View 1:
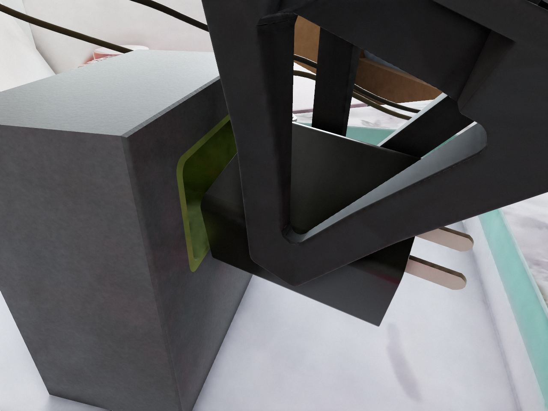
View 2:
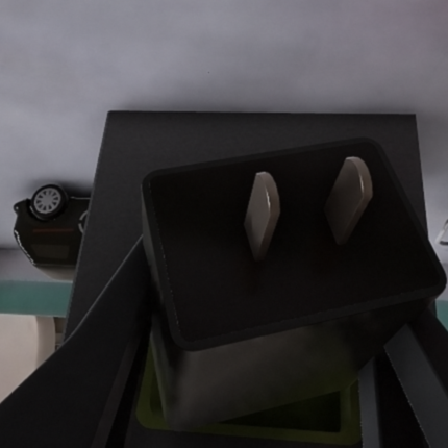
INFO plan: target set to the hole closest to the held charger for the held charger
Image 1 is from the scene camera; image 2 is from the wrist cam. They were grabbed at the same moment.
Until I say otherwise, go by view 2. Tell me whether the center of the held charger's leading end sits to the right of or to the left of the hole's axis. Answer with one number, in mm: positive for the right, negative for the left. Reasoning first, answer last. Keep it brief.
Leading end at (247, 340), hole at (251, 348)
Gap along the axis ≈ 7.1 mm
Pushed straight in, it lands at (249, 346)
Its miss has a component of 1.8 px to the left
Scale that way ≈ 4.41 px/mm
Offset = 1.8 / 4.41 = 0.4 mm
Answer: -0.4
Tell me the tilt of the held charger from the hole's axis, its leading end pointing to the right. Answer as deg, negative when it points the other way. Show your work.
Leading end at (247, 340)
50 mm back along its center line: (288, 233)
If it were straight, that would be at (225, 274)
The difference has a component of 63.3 px to the right
At about 6.77 px/mm, that's 63.3 / 6.77 = 9.4 mm
Its tail end leans asin(9.4 / 50) = 11° that way, so its leading end points to the left
Answer: -11
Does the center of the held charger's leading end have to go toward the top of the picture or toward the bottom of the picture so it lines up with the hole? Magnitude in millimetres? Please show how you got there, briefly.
Leading end at (247, 340), hole at (251, 348)
Gap along the axis ≈ 7.1 mm
Pushed straight in, it lands at (249, 346)
Its miss has a component of 1.8 px toward the top of the picture
Scale that way ≈ 4.67 px/mm
Offset = 1.8 / 4.67 = 0.4 mm
Answer: Down, 0.4 mm
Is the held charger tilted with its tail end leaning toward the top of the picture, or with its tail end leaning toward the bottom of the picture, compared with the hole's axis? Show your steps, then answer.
Leading end at (247, 340)
50 mm back along its center line: (288, 233)
If it were straight, that would be at (225, 274)
The difference has a component of 41.1 px toward the top of the picture
At about 6.61 px/mm, that's 41.1 / 6.61 = 6.2 mm
Its tail end leans asin(6.2 / 50) = 7° that way, so its leading end points toward the bottom of the picture
Answer: Up
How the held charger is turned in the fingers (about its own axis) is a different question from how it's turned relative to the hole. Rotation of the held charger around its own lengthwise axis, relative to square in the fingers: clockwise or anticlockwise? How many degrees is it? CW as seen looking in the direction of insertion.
Anticlockwise, 19°
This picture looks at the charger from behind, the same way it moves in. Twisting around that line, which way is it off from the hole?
Counterclockwise.
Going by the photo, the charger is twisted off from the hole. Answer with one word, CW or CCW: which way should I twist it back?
CW
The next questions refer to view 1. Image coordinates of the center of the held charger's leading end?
(240, 185)
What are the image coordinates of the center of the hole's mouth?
(218, 182)
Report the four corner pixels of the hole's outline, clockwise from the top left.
(181, 165), (237, 112), (242, 193), (194, 265)
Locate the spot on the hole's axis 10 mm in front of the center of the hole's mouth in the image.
(249, 185)
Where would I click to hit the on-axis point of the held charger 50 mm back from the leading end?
(402, 241)
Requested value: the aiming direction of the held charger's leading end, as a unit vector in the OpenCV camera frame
[-0.90, -0.32, 0.28]
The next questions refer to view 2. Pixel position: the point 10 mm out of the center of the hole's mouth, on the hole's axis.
(248, 339)
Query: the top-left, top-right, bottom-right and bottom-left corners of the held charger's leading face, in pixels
(142, 297), (313, 262), (358, 386), (167, 436)
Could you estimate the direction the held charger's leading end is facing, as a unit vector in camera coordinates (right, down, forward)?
[-0.09, 0.62, 0.78]
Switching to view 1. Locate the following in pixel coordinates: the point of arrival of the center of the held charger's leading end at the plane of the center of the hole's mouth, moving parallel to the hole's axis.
(218, 182)
